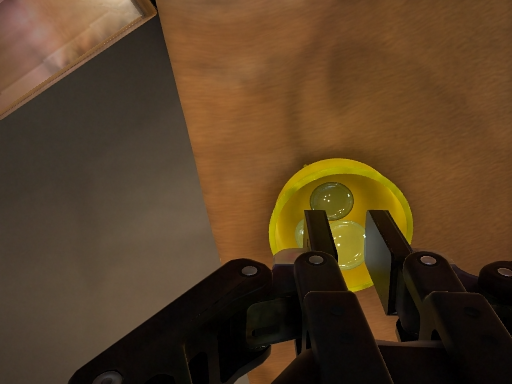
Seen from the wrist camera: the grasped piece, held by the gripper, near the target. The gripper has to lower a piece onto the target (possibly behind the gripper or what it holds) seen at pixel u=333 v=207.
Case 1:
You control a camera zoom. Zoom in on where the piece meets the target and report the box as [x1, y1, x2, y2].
[290, 150, 430, 290]
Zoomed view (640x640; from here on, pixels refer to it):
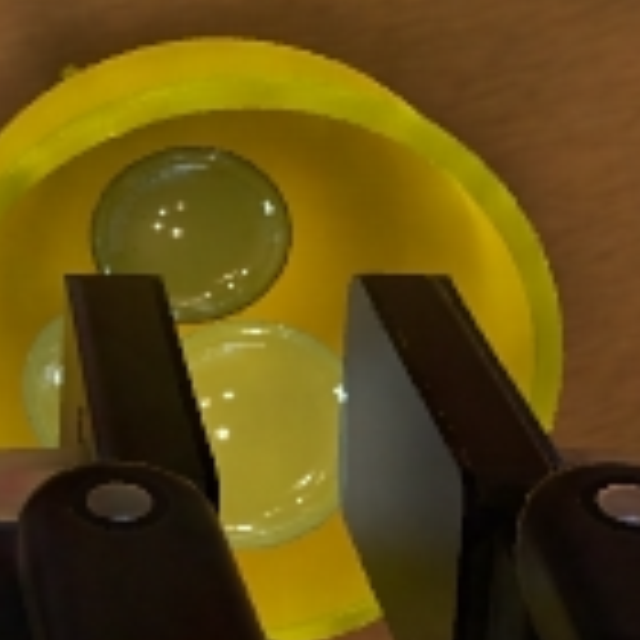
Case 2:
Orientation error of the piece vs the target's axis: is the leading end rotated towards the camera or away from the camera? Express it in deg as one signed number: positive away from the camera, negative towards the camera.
5
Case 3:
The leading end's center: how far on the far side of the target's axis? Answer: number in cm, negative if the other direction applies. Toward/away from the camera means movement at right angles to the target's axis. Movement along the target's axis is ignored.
-0.20
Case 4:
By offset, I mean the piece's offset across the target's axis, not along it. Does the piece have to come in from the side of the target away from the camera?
No
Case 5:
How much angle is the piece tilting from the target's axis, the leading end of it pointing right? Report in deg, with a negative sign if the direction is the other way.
-2
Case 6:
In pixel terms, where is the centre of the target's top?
(197, 262)
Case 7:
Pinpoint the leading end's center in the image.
(238, 423)
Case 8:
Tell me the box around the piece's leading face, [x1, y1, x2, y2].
[120, 315, 357, 528]
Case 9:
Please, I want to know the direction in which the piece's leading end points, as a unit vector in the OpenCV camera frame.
[0.01, -0.31, 0.95]
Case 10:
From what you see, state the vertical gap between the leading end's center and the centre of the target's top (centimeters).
3.53
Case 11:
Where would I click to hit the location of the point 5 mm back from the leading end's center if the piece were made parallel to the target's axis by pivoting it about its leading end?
(248, 454)
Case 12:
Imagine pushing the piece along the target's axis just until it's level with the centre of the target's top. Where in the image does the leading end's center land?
(186, 246)
